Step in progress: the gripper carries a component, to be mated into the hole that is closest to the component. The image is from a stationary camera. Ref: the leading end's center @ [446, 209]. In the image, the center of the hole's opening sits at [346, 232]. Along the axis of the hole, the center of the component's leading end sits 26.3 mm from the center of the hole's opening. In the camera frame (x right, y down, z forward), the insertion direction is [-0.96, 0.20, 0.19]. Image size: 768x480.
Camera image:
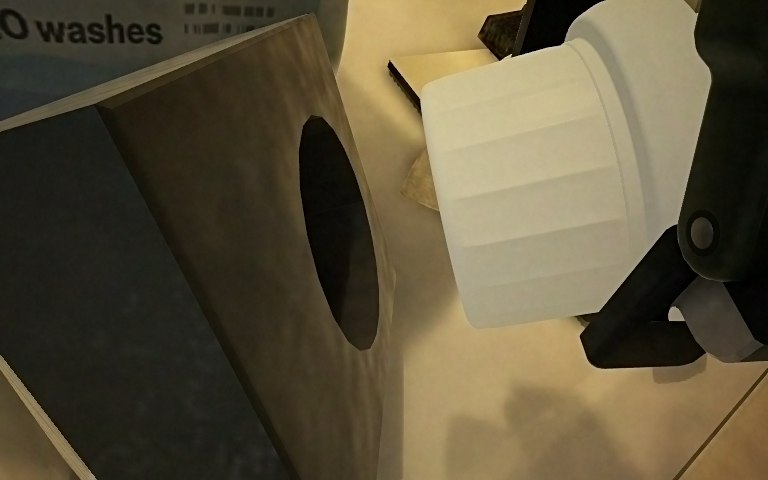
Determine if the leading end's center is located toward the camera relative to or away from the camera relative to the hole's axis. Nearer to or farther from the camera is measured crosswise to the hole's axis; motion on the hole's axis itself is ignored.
toward

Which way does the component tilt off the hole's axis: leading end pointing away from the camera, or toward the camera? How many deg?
toward, 1°

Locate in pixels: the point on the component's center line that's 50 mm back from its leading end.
[669, 160]

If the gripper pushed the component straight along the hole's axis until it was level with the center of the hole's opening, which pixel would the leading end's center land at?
[340, 232]
